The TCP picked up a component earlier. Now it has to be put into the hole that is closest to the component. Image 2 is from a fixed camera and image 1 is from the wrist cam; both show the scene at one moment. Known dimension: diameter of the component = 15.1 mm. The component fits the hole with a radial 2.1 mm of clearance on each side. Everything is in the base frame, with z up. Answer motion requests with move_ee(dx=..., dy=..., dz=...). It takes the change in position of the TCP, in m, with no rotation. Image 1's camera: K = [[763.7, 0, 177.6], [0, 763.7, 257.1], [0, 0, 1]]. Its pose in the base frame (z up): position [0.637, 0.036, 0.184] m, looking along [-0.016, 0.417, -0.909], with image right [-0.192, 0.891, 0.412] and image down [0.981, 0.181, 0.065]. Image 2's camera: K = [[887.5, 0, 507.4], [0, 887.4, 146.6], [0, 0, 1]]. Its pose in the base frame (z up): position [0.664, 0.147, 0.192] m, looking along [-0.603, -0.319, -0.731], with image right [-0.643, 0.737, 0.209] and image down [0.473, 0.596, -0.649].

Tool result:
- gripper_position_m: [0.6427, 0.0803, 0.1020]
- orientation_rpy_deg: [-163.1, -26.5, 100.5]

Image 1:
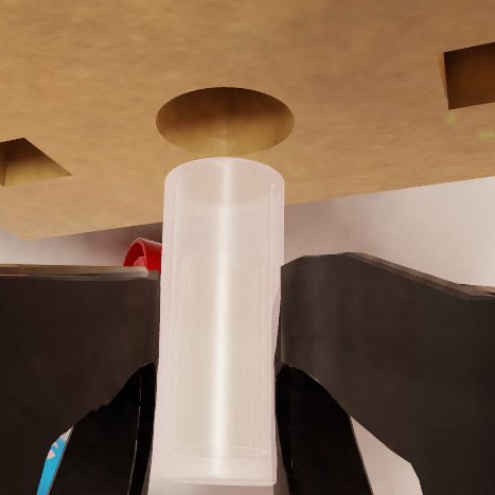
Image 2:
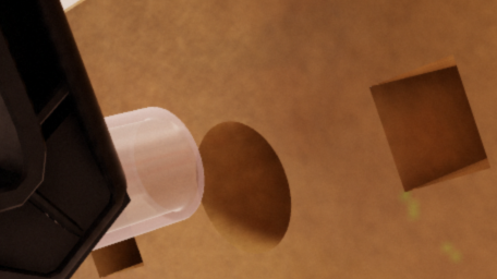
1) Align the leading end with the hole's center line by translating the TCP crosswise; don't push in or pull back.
move_ee(dx=0.0020, dy=0.0032, dz=-0.0054)
